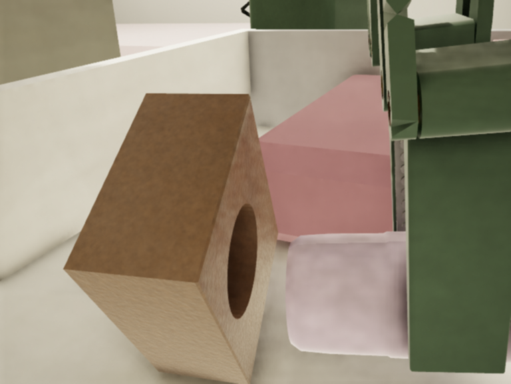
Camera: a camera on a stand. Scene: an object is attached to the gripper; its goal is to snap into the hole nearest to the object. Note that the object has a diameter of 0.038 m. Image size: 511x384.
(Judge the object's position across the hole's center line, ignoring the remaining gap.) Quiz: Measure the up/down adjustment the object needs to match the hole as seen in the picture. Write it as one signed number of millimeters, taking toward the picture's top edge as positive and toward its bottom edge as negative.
+8.7 mm

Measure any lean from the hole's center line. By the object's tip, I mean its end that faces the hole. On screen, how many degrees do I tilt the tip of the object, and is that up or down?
5°, up

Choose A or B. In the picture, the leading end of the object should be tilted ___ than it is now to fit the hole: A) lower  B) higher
B

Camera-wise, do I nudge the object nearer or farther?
farther

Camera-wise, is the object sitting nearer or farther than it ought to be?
nearer
